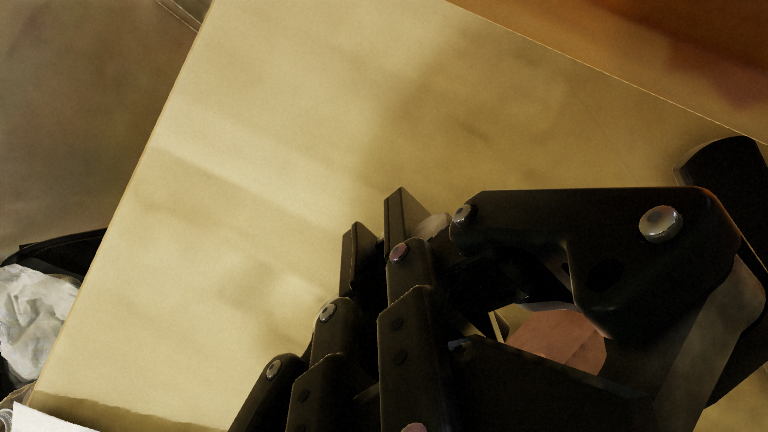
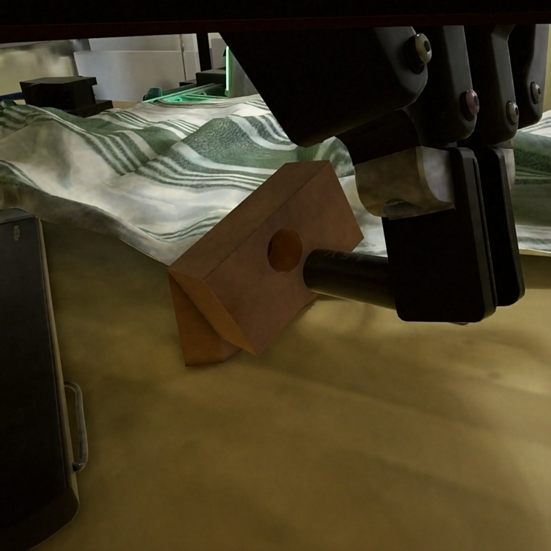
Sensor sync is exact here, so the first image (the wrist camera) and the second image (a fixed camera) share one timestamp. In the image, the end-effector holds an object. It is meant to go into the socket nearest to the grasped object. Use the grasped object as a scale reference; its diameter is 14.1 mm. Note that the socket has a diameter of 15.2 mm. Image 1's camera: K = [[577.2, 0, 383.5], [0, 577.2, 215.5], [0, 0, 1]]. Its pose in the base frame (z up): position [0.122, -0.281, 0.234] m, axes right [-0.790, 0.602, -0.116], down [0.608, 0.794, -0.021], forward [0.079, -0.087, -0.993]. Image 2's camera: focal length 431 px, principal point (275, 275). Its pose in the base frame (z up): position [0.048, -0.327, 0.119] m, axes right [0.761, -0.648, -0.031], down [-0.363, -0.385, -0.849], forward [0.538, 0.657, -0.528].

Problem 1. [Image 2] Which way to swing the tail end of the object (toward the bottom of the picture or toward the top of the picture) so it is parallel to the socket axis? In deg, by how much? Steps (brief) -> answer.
Leading end at (313, 269)
20 mm back along its center line: (365, 278)
If it were straight, that would be at (361, 279)
The difference has a component of 1.4 px toward the top of the picture
At about 3.45 px/mm, that's 1.4 / 3.45 = 0.4 mm
Its tail end leans asin(0.4 / 20) = 1° that way, so its leading end points toward the bottom of the picture
Answer: 1° down

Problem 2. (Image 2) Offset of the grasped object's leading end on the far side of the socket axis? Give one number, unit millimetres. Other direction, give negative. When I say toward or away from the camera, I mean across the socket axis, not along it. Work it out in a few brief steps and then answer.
Image 2: leading end at (313, 269), socket at (285, 250)
Image 1: leading end at (496, 343), socket at (525, 370)
Let g be the gap along the axis, d the offset away from image 2's camera, and s the offset downward in image 2
s ≈ 4.1 mm
In image 2 it looks 10.0 mm out along the axis: 0.65 g + 0.76 d - 0.02 s = 10.0
In image 1 it looks -1.9 mm across the axis (right is positive): -0.85 d + 0.52 s = -1.9
Solving: g = 10.0 mm, d = 4.7 mm
Answer: 4.7

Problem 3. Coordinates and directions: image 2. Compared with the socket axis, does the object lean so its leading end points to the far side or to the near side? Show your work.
Leading end at (313, 269)
20 mm back along its center line: (365, 278)
If it were straight, that would be at (361, 279)
The difference has a component of 4.3 px to the far side
At about 2.21 px/mm, that's 4.3 / 2.21 = 1.9 mm
Its tail end leans asin(1.9 / 20) = 5° that way, so its leading end points to the near side
Answer: near side

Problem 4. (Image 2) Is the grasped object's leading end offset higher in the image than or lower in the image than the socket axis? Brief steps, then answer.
Leading end at (313, 269), socket at (285, 250)
Gap along the axis ≈ 10.0 mm
Pushed straight in, it lands at (293, 264)
Its miss has a component of 12.2 px toward the bottom of the picture
Scale that way ≈ 2.96 px/mm
Offset = 12.2 / 2.96 = 4.1 mm
Answer: lower
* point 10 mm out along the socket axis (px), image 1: (506, 346)
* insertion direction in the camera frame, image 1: [0.61, 0.77, 0.17]
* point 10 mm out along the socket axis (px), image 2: (305, 254)
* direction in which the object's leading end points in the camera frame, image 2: [-0.69, -0.15, 0.70]
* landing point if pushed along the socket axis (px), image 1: (514, 366)
